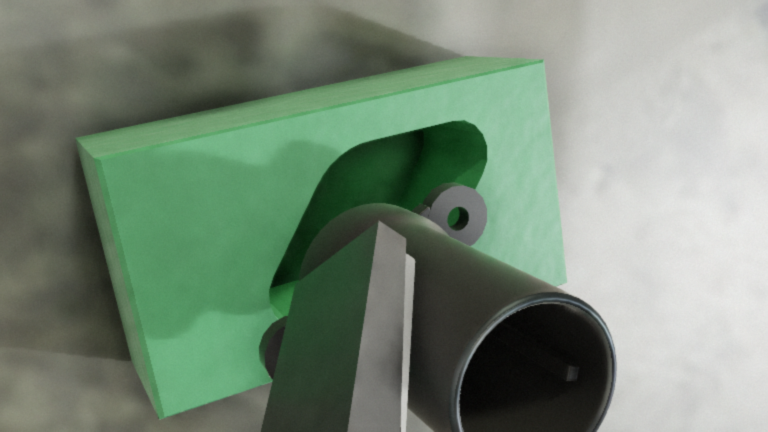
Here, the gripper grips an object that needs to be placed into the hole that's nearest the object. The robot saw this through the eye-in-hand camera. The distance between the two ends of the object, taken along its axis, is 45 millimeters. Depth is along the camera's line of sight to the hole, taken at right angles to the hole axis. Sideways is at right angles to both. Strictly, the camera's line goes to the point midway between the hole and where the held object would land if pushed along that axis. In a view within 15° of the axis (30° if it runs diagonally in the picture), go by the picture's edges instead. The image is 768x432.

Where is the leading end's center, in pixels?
(372, 279)

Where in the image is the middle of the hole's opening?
(382, 222)

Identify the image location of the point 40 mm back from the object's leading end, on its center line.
(514, 373)

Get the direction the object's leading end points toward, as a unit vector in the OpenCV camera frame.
[-0.41, -0.20, 0.89]

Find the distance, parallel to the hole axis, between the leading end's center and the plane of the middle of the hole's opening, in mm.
13.0 mm

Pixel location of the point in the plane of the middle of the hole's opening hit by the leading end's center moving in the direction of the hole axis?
(341, 260)

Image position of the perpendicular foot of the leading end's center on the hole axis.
(417, 238)

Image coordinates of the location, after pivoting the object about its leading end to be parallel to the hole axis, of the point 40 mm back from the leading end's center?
(516, 368)

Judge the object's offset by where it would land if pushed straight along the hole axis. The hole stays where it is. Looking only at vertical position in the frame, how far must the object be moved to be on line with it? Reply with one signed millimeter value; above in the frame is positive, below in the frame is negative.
+8.8 mm

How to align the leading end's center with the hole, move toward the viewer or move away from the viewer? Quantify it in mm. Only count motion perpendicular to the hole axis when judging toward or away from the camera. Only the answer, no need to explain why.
away, 3.5 mm

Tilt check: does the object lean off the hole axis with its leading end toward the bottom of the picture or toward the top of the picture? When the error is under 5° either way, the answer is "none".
none
